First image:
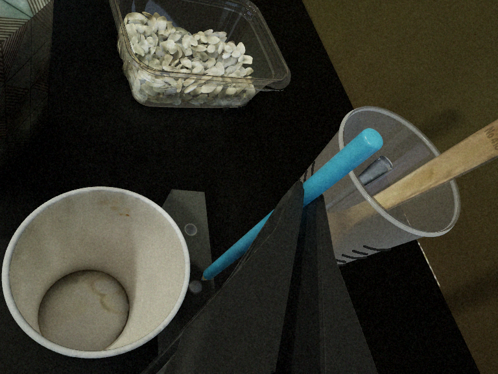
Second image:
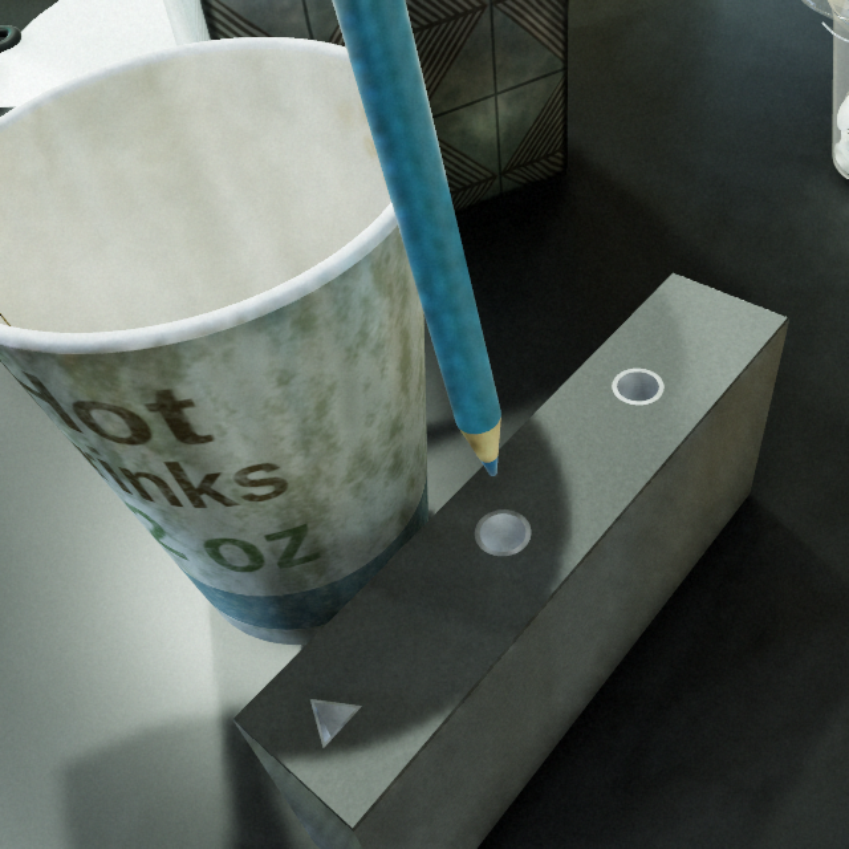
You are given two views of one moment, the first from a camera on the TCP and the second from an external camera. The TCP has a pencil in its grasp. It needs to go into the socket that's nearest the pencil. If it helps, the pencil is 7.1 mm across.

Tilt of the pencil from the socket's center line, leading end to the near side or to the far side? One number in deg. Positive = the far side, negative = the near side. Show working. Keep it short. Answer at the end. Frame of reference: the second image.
If it were straight, the pencil would be seen about 39° from end-on
It's seen about 38° from end-on
Its back end leans 39 - 38 = 1° to the near side, so its leading end points to the far side
Answer: 1
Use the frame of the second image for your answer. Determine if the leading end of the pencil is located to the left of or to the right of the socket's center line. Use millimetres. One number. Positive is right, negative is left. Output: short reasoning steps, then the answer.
Leading end at (493, 474), socket at (502, 532)
Gap along the axis ≈ 16.0 mm
Pushed straight in, it lands at (499, 530)
Its miss has a component of 3.0 px left
Scale that way ≈ 5.67 px/mm
Offset = 3.0 / 5.67 = 0.5 mm
Answer: -0.5
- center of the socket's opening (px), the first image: (195, 286)
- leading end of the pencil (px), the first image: (202, 279)
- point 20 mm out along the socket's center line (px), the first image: (205, 277)
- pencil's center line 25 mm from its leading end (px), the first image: (213, 270)
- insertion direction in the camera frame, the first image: [-0.43, 0.49, 0.76]
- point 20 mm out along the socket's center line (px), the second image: (495, 460)
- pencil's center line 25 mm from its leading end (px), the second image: (465, 369)
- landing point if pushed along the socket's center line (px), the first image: (194, 286)
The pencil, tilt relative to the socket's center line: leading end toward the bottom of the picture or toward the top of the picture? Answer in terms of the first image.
up
